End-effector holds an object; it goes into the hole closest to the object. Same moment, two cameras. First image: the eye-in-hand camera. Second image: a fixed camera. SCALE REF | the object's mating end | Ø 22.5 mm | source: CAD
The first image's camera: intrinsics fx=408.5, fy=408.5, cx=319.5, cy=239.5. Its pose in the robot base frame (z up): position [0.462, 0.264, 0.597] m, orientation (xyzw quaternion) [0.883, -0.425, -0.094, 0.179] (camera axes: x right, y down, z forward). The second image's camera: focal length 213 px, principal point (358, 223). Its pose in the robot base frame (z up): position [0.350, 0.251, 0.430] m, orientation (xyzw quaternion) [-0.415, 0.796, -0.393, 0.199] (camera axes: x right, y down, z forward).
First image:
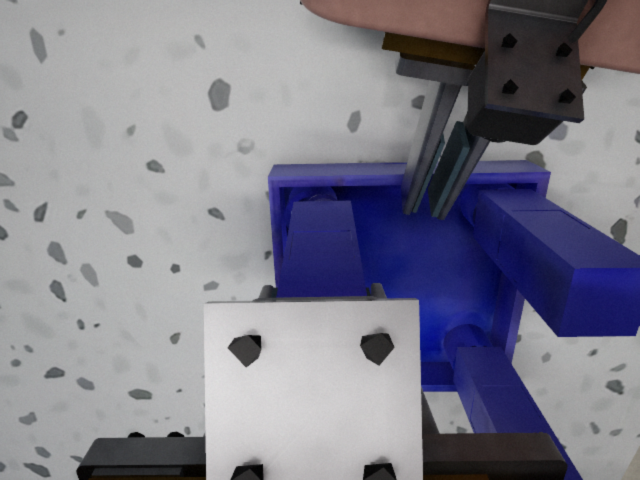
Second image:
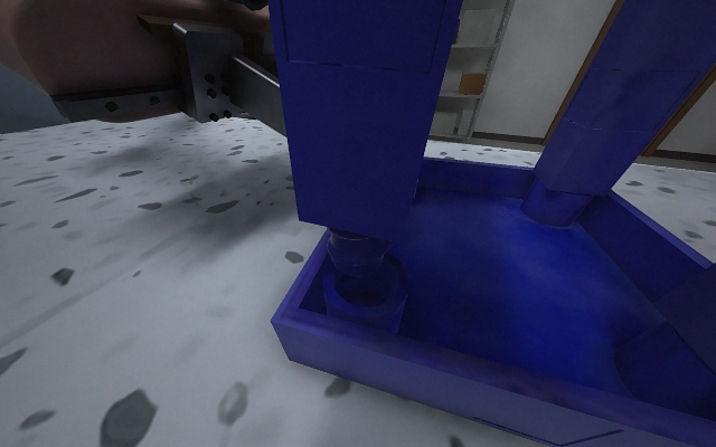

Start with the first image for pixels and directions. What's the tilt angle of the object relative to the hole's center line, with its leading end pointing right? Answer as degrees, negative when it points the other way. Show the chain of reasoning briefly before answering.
Leading end at (322, 209)
50 mm back along its center line: (322, 248)
If it were straight, that would be at (322, 243)
The difference has a component of 1.1 px right
At about 2.08 px/mm, that's 1.1 / 2.08 = 0.5 mm
Its rear end leans asin(0.5 / 50) = 1° that way, so its leading end points left
=> -1
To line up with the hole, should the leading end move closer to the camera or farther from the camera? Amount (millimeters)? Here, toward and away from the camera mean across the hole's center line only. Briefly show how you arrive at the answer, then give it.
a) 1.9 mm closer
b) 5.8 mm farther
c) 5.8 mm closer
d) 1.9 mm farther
The first image: leading end at (322, 209), hole at (311, 216)
The second image: leading end at (357, 256), hole at (365, 276)
Let g be the gap along the axis, d the offset away from the first image's camera, and s the offset to the right in the first image
s ≈ 6.5 mm
In the first image it looks -4.9 mm out along the axis: 0.34 g + 0.94 d - 0.04 s = -4.9
In the second image it looks 7.6 mm out along the axis: 0.62 g - 0.22 d + 0.76 s = 7.6
Solving: g = 2.2 mm, d = -5.8 mm
=> b
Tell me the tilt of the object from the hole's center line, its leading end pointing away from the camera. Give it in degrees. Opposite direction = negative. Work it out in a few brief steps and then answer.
If it were straight, the object would be seen about 19° from end-on
It's seen about 22° from end-on
Its rear end leans 22 - 19 = 3° farther from the camera, so its leading end points closer to the camera
=> -3
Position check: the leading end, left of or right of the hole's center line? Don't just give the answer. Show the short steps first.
Leading end at (322, 209), hole at (311, 216)
Gap along the axis ≈ 2.4 mm
Pushed straight in, it lands at (322, 208)
Its miss has a component of 10.8 px right
Scale that way ≈ 1.66 px/mm
Offset = 10.8 / 1.66 = 6.5 mm
=> Right
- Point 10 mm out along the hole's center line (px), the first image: (311, 222)
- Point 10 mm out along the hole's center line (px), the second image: (366, 258)
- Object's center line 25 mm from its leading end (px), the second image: (361, 205)
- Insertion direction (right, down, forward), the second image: [-0.01, 0.79, 0.61]
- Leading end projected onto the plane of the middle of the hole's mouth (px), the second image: (357, 260)
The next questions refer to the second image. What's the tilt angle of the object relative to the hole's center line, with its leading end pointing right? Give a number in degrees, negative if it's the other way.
-3
